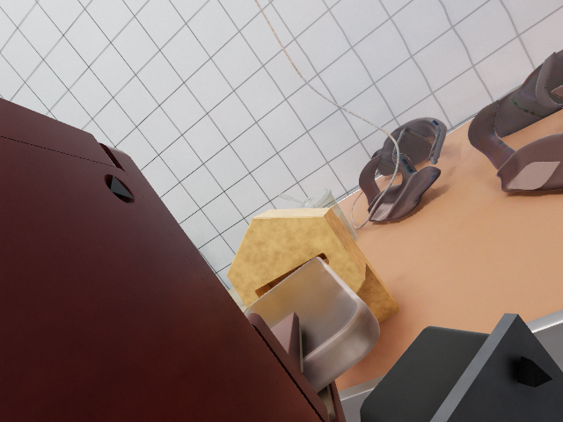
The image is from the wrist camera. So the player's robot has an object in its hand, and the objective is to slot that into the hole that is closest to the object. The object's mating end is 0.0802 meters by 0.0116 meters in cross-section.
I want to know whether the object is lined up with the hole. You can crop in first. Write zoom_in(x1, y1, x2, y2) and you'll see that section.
zoom_in(170, 210, 340, 380)
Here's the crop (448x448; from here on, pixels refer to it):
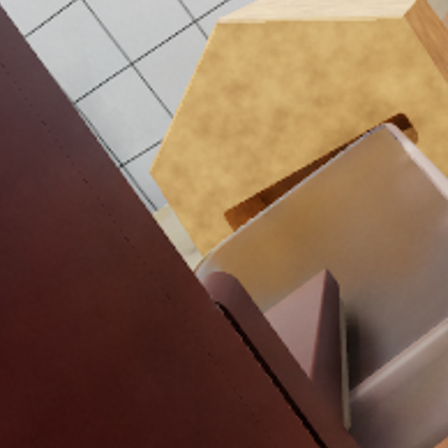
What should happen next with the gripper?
Swing the object's tail end 15° left and 11° down in the image, pivoting on its leading end. Roll it 4° clockwise, as seen from its tail end. Then slide it straight in.
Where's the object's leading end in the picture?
(301, 201)
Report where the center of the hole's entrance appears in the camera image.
(317, 178)
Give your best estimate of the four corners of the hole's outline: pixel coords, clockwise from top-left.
(222, 213), (403, 110), (422, 141), (239, 241)
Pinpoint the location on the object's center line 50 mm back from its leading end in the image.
(300, 243)
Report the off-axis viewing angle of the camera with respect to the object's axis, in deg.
12°
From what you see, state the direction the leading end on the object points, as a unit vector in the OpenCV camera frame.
[0.02, 0.04, 1.00]
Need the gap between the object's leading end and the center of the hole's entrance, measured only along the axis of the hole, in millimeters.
19.7 mm
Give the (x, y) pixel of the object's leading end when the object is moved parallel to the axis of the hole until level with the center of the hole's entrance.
(316, 179)
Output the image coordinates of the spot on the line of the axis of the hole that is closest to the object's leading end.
(302, 201)
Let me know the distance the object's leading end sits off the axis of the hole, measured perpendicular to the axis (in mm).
0.5 mm
